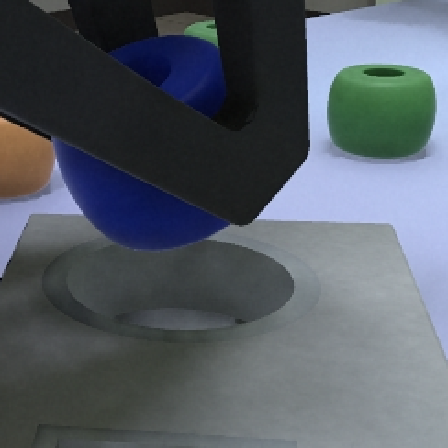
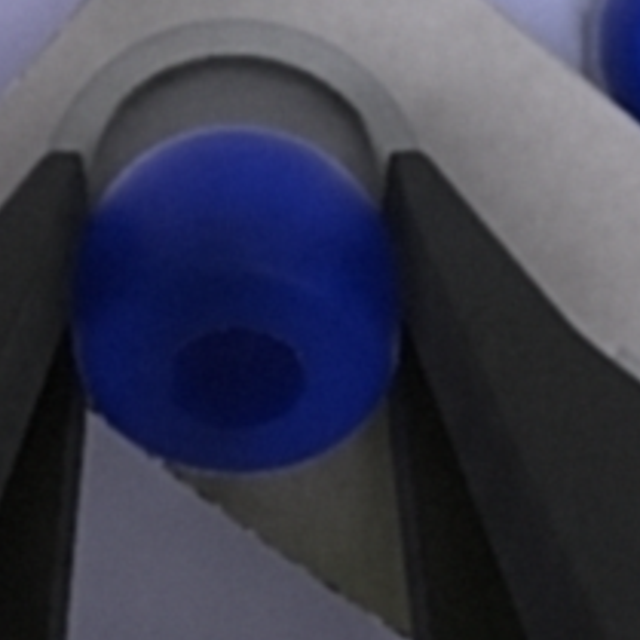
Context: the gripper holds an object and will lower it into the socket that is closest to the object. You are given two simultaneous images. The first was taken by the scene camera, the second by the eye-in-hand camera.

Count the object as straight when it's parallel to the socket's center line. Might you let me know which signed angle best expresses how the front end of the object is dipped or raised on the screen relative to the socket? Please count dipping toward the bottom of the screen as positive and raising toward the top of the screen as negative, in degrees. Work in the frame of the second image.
-25°
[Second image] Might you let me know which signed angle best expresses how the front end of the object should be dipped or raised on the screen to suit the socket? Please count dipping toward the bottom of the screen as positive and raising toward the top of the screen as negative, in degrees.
+25°
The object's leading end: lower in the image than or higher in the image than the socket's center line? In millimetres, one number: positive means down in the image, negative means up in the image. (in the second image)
-0.2
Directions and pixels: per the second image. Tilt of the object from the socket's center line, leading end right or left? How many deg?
0 degrees
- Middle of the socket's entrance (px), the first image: (178, 279)
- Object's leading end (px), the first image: (182, 200)
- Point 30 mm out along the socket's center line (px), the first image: (181, 80)
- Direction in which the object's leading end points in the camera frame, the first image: [0.39, 0.78, 0.50]
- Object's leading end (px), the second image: (236, 231)
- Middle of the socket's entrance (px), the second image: (234, 213)
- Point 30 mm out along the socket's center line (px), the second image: (231, 271)
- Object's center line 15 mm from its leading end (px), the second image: (236, 332)
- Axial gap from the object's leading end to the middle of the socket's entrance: 12.4 mm
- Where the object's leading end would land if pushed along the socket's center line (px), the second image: (236, 211)
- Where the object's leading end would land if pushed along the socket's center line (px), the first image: (181, 279)
